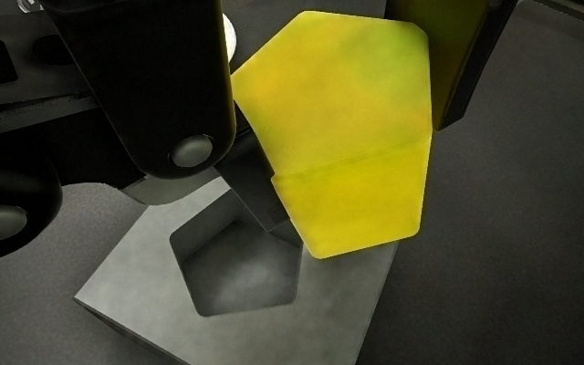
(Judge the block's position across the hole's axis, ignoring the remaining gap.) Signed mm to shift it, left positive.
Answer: 27.3 mm
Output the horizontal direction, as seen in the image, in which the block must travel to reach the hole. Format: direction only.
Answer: left
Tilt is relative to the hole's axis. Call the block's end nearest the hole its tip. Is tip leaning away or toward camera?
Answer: away
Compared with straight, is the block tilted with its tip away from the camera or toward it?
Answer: It's tilted with its tip away from the camera.
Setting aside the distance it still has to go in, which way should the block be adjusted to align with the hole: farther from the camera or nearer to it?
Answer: Nearer
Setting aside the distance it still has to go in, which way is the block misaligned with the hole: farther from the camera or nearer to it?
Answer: Farther
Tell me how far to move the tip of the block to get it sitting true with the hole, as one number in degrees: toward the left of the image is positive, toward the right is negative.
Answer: 17°
